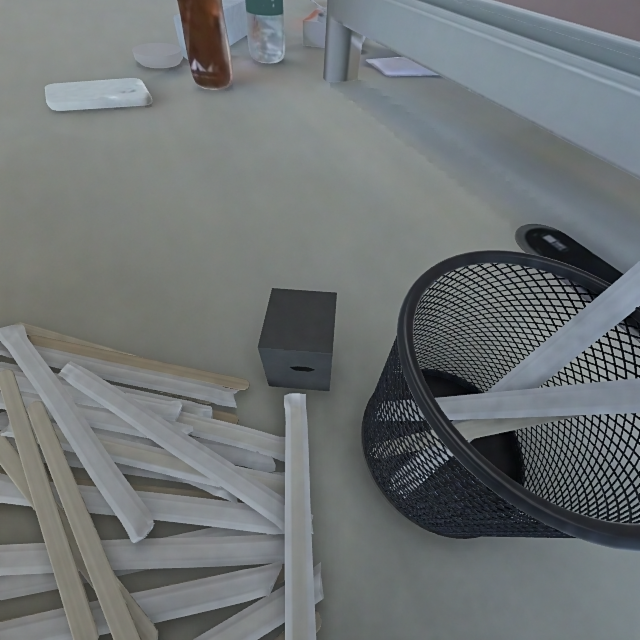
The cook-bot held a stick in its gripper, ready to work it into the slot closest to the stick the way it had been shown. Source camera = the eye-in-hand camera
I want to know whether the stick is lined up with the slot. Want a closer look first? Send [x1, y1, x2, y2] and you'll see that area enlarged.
[230, 350, 370, 490]
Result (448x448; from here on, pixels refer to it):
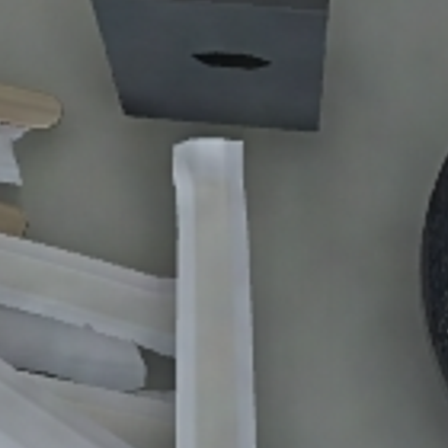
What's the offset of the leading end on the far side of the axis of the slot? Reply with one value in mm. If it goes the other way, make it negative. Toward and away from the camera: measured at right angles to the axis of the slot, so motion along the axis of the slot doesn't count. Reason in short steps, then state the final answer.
Leading end at (208, 140), slot at (230, 60)
Gap along the axis ≈ 14.2 mm
Pushed straight in, it lands at (220, 57)
Its miss has a component of 1.2 px towards the camera
Scale that way ≈ 2.87 px/mm
Offset = 1.2 / 2.87 = 0.4 mm
So: -0.4
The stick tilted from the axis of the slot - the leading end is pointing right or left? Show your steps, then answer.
Leading end at (208, 140)
30 mm back along its center line: (211, 349)
If it were straight, that would be at (178, 348)
The difference has a component of 32.9 px right
At about 7.39 px/mm, that's 32.9 / 7.39 = 4.5 mm
Its tail end leans asin(4.5 / 30) = 9° that way, so its leading end points left
So: Left
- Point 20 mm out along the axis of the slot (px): (214, 179)
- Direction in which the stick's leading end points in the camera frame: [-0.06, -0.81, 0.59]
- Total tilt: 9°
